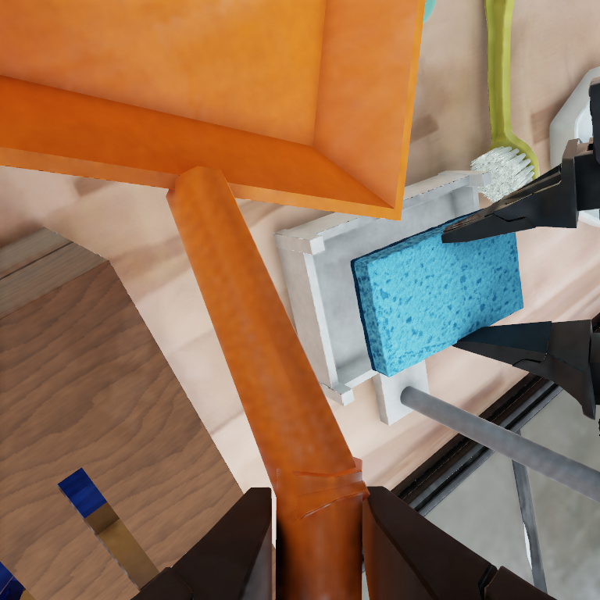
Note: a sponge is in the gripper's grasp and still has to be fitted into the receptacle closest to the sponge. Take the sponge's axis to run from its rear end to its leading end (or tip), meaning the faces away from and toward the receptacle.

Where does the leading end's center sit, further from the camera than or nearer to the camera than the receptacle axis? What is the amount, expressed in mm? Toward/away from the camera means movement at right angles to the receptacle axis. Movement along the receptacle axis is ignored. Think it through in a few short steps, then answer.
Leading end at (433, 284), receptacle at (408, 280)
Gap along the axis ≈ 23.8 mm
Pushed straight in, it lands at (403, 277)
Its miss has a component of 5.5 px nearer to the camera
Scale that way ≈ 1.19 px/mm
Offset = 5.5 / 1.19 = 4.6 mm
=> Nearer, 4.6 mm
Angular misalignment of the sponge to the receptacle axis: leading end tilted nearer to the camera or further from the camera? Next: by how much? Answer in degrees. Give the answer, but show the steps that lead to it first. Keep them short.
If it were straight, the sponge would be seen about 48° from end-on
It's seen about 43° from end-on
Its rear end leans 48 - 43 = 5° nearer to the camera, so its leading end points further from the camera
=> Further, 5°
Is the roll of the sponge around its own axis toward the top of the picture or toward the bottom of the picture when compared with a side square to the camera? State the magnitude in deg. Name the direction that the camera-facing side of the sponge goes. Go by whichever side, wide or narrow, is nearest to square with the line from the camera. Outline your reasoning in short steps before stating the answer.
Across its leading end, its midline runs from (424, 229) to (442, 335)
Square to the camera, that would run from (446, 227) to (421, 339)
So it's rolled about 29° toward the bottom of the picture
=> Down, 29°
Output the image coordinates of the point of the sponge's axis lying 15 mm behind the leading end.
(452, 288)
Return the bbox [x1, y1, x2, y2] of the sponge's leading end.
[346, 203, 504, 371]
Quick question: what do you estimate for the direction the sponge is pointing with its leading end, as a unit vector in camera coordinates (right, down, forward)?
[-0.48, -0.17, 0.86]
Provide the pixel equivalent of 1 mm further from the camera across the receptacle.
1.2
